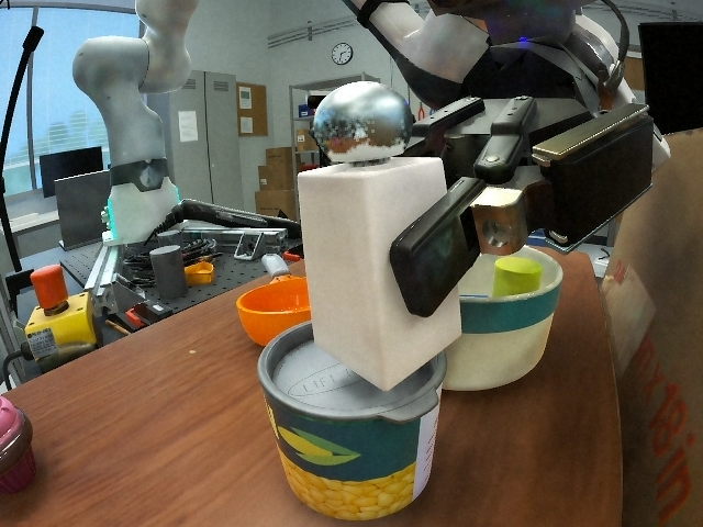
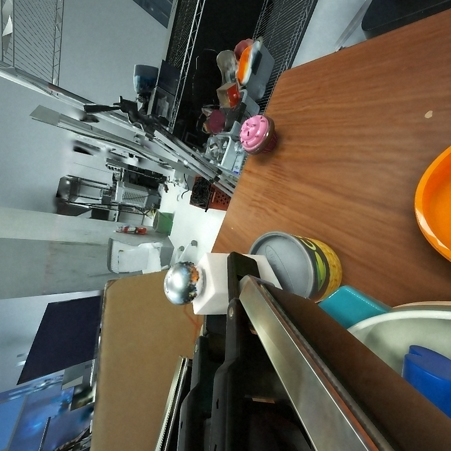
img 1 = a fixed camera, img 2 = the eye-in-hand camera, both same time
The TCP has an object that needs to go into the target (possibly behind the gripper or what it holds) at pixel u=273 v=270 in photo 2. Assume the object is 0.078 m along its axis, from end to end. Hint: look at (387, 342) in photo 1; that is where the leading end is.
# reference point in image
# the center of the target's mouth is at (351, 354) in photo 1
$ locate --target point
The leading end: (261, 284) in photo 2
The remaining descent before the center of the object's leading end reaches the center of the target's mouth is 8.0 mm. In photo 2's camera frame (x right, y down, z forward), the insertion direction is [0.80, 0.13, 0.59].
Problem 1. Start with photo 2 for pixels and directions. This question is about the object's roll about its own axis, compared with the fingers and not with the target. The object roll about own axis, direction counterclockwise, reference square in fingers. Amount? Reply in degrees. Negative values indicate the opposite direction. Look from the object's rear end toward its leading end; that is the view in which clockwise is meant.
-3
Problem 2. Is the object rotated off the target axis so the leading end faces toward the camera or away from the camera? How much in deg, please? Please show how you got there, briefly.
Leading end at (261, 284)
50 mm back along its center line: (207, 282)
If it were straight, that would be at (209, 290)
The difference has a component of 1.9 px away from the camera
At about 0.79 px/mm, that's 1.9 / 0.79 = 2.4 mm
Its rear end leans asin(2.4 / 50) = 3° that way, so its leading end points toward the camera
So: 3° toward
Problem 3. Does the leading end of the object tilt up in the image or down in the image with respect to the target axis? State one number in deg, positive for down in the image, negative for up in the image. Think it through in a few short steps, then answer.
Leading end at (261, 284)
50 mm back along its center line: (207, 282)
If it were straight, that would be at (209, 290)
The difference has a component of 7.9 px up in the image
At about 1.61 px/mm, that's 7.9 / 1.61 = 4.9 mm
Its rear end leans asin(4.9 / 50) = 6° that way, so its leading end points down in the image
So: +6
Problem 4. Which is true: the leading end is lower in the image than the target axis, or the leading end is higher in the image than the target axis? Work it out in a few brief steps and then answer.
Leading end at (261, 284), target at (273, 270)
Gap along the axis ≈ 8.0 mm
Pushed straight in, it lands at (267, 283)
Its miss has a component of 13.2 px down in the image
Scale that way ≈ 1.24 px/mm
Offset = 13.2 / 1.24 = 10.6 mm
So: Lower
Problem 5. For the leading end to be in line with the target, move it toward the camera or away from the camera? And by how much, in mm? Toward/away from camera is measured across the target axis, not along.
8.4 mm toward
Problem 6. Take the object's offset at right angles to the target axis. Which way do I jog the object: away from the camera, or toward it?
toward
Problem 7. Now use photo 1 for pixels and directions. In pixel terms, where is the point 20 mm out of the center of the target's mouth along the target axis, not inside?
(349, 302)
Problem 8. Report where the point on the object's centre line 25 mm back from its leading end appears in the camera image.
(380, 271)
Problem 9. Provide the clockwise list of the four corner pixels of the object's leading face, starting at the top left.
(313, 345), (388, 305), (463, 336), (386, 394)
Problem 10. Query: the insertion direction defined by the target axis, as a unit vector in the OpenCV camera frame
[0.04, 0.95, 0.31]
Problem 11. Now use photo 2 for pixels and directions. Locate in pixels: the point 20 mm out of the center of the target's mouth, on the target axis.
(256, 270)
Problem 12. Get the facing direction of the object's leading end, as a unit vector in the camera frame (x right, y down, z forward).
[0.83, 0.21, 0.52]
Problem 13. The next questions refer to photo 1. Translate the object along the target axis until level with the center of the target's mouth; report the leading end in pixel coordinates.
(387, 362)
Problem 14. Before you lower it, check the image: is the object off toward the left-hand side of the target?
No
